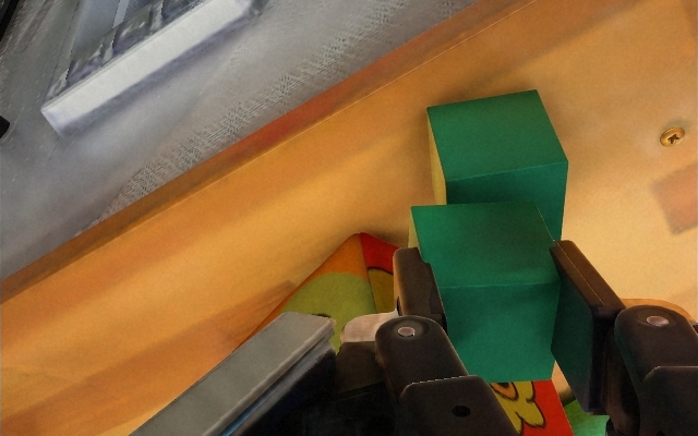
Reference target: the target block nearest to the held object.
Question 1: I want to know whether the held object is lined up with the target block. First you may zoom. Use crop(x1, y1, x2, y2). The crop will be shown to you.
crop(268, 6, 698, 436)
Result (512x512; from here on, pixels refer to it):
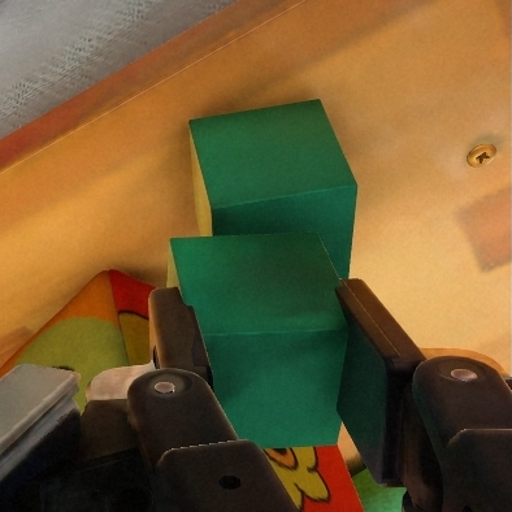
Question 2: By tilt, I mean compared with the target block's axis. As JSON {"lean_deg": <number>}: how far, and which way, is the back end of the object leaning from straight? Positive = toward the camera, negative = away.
{"lean_deg": 9}
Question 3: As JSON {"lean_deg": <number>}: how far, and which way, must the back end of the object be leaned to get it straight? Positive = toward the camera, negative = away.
{"lean_deg": -9}
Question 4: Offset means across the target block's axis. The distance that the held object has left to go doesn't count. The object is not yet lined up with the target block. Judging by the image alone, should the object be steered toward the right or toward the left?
Toward the right
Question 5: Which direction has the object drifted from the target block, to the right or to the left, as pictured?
It has drifted to the left.
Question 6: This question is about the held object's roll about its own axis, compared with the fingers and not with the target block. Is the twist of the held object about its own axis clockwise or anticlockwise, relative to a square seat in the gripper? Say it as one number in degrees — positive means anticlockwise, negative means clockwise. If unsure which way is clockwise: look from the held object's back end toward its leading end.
-2
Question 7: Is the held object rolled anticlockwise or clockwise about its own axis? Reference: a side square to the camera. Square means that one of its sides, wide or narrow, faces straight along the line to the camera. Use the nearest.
clockwise
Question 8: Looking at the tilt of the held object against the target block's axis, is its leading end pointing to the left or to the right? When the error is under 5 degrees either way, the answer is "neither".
neither
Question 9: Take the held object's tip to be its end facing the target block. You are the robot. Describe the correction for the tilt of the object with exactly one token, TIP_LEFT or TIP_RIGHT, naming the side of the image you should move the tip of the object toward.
TIP_RIGHT
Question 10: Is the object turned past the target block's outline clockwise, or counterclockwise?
clockwise
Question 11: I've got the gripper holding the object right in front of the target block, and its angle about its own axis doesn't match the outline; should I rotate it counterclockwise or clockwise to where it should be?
Rotate it 9° counterclockwise.
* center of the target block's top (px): (283, 248)
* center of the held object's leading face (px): (237, 292)
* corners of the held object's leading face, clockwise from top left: (169, 236), (318, 230), (298, 343), (162, 349)
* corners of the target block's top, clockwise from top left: (210, 208), (359, 184), (349, 284), (216, 305)
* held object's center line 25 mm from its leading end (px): (263, 378)
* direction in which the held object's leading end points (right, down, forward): [-0.07, -0.58, 0.81]
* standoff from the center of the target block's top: 8.3 mm
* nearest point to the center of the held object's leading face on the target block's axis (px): (293, 277)
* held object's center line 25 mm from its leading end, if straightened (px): (263, 393)
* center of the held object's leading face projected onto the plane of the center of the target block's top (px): (229, 263)
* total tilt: 9 degrees
